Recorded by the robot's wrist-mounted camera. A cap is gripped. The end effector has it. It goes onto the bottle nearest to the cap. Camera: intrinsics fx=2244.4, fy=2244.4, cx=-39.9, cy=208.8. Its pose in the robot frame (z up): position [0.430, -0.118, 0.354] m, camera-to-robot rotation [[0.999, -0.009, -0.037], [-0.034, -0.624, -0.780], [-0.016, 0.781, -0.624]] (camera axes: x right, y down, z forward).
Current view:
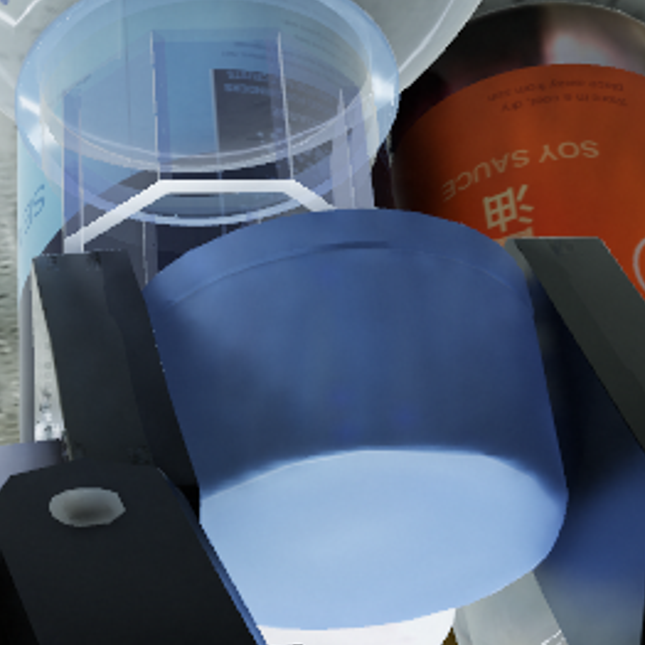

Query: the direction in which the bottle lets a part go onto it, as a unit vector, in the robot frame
[0.00, 0.00, -1.00]
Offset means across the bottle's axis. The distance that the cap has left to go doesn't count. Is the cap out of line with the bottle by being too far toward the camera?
No
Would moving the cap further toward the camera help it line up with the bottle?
Yes
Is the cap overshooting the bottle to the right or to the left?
right
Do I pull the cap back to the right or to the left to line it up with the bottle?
left
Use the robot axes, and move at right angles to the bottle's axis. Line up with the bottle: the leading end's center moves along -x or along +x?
-x
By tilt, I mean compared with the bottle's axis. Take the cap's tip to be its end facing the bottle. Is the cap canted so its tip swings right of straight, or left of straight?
Left
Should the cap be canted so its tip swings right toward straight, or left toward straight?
Right
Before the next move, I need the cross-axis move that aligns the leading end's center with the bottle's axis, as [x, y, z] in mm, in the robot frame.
[-7.7, 0.9, 0.0]
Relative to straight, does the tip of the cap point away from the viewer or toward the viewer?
toward
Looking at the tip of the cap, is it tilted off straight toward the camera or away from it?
Toward
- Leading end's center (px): [323, 322]
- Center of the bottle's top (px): [217, 277]
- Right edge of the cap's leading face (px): [528, 299]
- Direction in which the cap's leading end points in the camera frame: [-0.03, -0.82, 0.58]
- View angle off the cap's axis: 59 deg
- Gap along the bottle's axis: 3.6 mm
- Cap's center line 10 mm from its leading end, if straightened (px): [335, 435]
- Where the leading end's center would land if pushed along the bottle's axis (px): [319, 283]
